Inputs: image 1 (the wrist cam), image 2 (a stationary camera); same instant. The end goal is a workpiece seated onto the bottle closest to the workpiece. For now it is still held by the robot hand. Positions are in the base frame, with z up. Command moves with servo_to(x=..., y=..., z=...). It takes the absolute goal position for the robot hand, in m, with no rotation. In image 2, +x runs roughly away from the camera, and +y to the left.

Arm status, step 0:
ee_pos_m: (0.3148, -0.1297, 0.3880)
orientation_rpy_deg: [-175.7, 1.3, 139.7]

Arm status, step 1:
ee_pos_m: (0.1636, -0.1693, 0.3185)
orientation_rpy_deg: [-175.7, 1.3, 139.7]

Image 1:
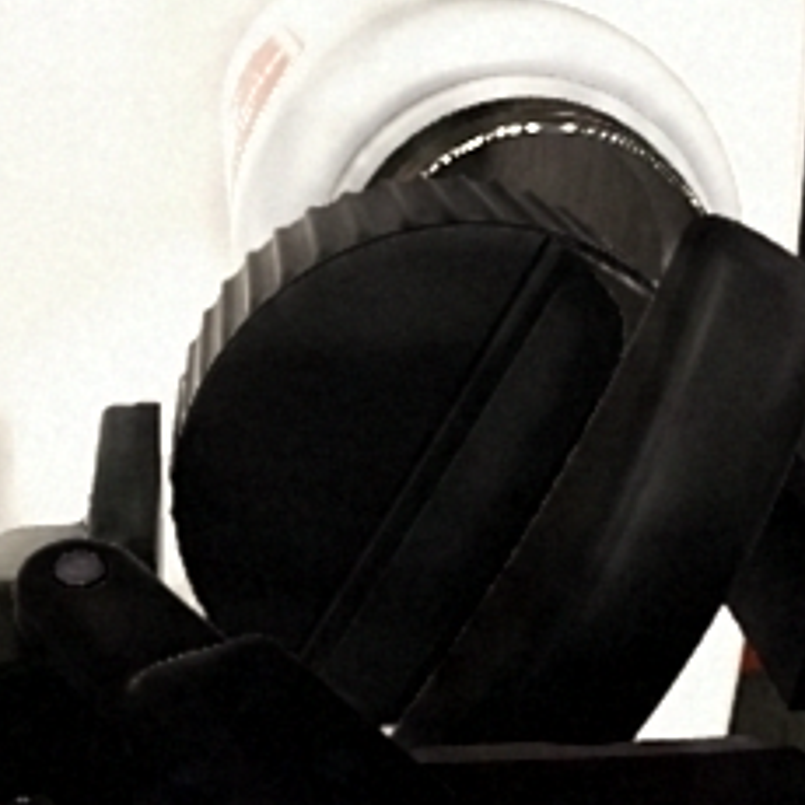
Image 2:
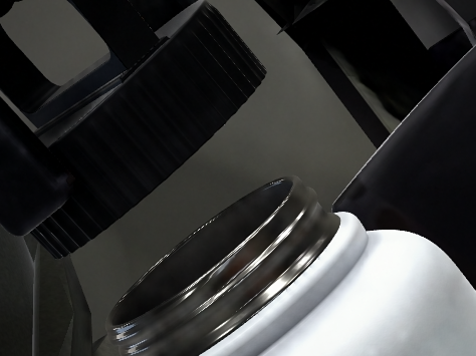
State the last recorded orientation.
[-175.7, 1.3, 139.7]
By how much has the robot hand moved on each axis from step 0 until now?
(-0.1512, -0.0396, -0.0695)
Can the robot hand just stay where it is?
servo_to(x=0.1636, y=-0.1693, z=0.3185)
